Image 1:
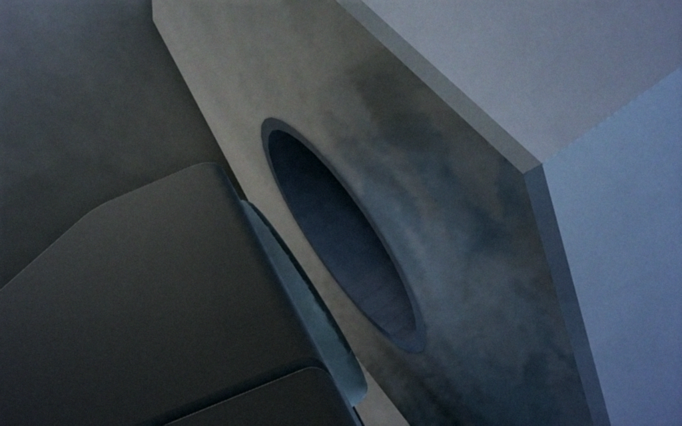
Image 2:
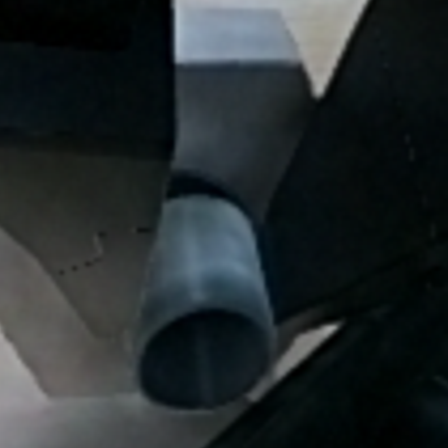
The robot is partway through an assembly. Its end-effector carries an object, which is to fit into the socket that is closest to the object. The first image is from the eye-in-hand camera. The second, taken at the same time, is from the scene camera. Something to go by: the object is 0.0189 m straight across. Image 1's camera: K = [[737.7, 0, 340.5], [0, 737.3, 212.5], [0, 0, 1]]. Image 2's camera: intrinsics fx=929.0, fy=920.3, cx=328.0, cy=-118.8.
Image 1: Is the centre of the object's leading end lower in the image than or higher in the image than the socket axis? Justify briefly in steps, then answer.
Leading end at (307, 294), socket at (337, 237)
Gap along the axis ≈ 4.8 mm
Pushed straight in, it lands at (354, 262)
Its miss has a component of 29.5 px down in the image
Scale that way ≈ 11.93 px/mm
Offset = 29.5 / 11.93 = 2.5 mm
Answer: Lower
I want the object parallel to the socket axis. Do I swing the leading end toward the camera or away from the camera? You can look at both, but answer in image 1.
Away
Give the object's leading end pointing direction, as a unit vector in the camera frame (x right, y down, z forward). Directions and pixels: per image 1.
[0.83, -0.52, 0.18]
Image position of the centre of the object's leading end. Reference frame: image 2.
(189, 246)
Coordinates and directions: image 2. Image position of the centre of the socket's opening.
(173, 235)
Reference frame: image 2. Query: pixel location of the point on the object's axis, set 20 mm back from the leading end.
(203, 351)
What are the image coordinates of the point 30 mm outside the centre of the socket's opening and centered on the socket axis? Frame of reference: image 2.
(186, 382)
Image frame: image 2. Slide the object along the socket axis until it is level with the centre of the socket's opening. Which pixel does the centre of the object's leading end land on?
(187, 227)
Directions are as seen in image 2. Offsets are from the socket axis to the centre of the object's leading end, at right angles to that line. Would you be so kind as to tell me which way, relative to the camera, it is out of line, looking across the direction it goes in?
Toward the camera
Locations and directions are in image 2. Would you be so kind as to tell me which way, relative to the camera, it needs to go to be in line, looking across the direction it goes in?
Away from the camera
